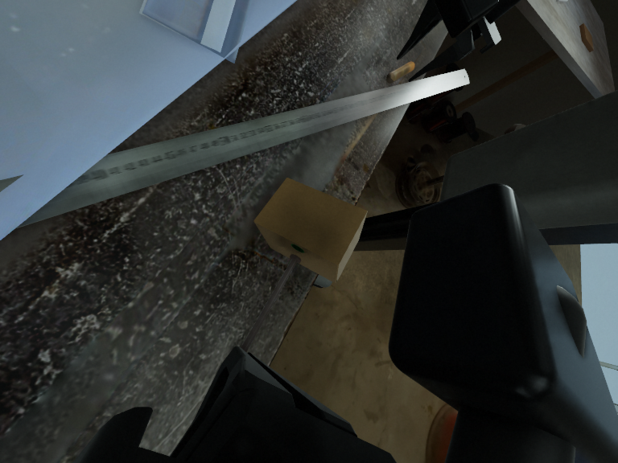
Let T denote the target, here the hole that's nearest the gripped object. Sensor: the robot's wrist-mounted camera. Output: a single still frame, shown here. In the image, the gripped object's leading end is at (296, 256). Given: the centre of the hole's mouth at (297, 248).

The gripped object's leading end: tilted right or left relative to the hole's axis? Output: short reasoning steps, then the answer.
Leading end at (296, 256)
50 mm back along its center line: (261, 317)
If it were straight, that would be at (259, 316)
The difference has a component of 3.0 px right
At about 1.47 px/mm, that's 3.0 / 1.47 = 2.0 mm
Its rear end leans asin(2.0 / 50) = 2° that way, so its leading end points left
So: Left
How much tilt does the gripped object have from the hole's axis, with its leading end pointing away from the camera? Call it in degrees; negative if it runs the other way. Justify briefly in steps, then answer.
If it were straight, the gripped object would be seen about 77° from end-on
It's seen about 68° from end-on
Its rear end leans 77 - 68 = 9° toward the camera, so its leading end points away from the camera
So: 9
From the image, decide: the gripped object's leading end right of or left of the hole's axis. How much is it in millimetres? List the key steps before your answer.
Leading end at (296, 256), hole at (297, 248)
Gap along the axis ≈ 5.2 mm
Pushed straight in, it lands at (300, 251)
Its miss has a component of 3.5 px right
Scale that way ≈ 1.28 px/mm
Offset = 3.5 / 1.28 = 2.7 mm
So: Right, 2.7 mm
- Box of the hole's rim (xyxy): [291, 244, 303, 252]
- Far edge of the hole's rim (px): (296, 249)
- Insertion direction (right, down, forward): [0.50, -0.79, 0.35]
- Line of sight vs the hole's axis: 75°
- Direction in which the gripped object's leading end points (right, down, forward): [0.43, -0.76, 0.49]
